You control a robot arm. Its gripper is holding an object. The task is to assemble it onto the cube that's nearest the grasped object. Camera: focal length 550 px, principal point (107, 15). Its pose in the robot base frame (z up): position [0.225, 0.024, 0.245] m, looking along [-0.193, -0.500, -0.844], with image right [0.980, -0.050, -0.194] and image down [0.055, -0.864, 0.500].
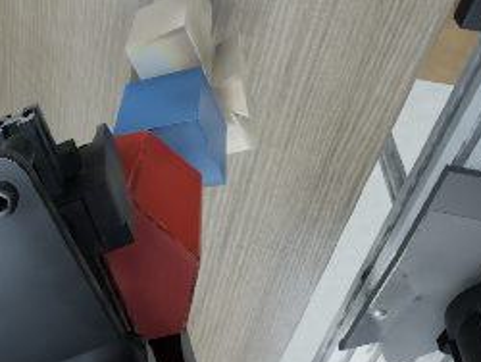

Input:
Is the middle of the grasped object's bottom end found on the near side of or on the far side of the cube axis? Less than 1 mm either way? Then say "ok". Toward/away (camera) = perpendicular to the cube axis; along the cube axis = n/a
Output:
ok
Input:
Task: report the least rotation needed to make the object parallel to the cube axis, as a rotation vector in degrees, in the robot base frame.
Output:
[18, -1, 0]
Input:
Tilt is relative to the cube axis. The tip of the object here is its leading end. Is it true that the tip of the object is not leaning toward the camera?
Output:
Yes
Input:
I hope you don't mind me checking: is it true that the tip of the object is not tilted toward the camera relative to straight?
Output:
Yes
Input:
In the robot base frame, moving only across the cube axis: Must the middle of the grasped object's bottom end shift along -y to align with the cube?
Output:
yes
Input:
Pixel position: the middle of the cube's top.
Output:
(168, 160)
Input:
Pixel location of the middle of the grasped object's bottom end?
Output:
(134, 192)
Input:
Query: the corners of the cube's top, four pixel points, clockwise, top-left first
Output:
(110, 136), (197, 118), (227, 185), (143, 198)
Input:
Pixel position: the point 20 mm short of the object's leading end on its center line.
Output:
(125, 229)
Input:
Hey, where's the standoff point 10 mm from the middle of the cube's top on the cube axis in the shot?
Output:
(165, 183)
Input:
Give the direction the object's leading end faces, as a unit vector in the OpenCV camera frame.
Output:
[0.18, -0.21, 0.96]
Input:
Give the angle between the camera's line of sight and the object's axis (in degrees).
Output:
30.8
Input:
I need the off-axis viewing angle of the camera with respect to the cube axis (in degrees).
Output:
45.1
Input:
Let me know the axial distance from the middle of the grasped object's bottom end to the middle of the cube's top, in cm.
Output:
1.7
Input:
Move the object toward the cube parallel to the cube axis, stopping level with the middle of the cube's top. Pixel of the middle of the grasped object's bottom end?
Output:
(142, 154)
